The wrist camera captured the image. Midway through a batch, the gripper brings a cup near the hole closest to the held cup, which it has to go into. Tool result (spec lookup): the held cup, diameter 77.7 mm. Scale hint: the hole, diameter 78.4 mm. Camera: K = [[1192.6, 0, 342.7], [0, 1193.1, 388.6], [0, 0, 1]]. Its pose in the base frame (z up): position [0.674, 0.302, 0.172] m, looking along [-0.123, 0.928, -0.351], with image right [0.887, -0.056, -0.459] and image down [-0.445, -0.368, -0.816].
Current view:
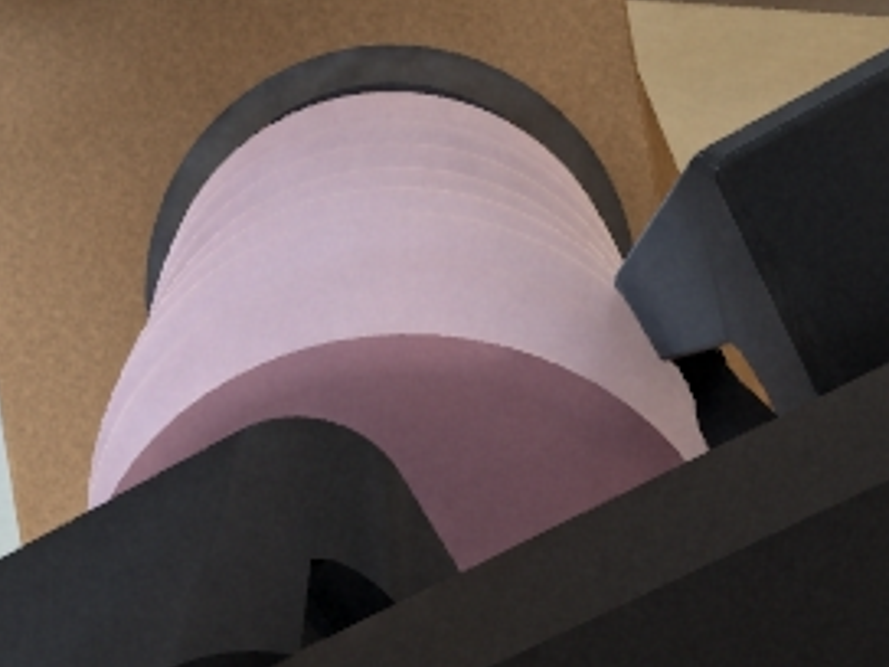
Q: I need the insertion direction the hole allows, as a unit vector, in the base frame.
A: [-0.10, 0.92, -0.39]

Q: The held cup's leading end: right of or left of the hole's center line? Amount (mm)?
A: Right, 0.2 mm

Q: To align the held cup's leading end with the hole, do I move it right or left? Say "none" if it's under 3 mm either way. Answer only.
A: none

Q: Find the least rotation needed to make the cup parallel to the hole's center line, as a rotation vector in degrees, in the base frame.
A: [-20, 2, 10]

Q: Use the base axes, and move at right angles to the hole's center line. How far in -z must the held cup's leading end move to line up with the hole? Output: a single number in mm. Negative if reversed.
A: -6.9

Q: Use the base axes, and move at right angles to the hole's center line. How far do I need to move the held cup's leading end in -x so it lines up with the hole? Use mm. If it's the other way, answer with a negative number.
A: -3.5

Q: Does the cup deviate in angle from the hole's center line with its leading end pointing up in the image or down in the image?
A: Up

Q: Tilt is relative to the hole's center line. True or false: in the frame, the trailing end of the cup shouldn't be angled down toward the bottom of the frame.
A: True

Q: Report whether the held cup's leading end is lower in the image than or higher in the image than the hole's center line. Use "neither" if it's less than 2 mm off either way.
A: Lower

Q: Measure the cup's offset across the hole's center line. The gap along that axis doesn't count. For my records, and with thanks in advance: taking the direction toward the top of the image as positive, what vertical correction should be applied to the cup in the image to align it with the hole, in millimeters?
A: +8.4 mm
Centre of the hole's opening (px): [389, 288]
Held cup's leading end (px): [390, 323]
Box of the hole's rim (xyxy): [183, 83, 597, 495]
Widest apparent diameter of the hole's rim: 415 px
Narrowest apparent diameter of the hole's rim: 410 px
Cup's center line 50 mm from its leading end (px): [387, 439]
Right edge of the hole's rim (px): [597, 287]

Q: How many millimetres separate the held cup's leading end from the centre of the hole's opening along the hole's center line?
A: Hard to tell from nearly end-on: roughly 4 to 27 mm. A side view would settle it.
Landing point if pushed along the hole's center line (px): [390, 332]
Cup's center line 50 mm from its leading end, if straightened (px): [389, 294]
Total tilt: 22.1 degrees
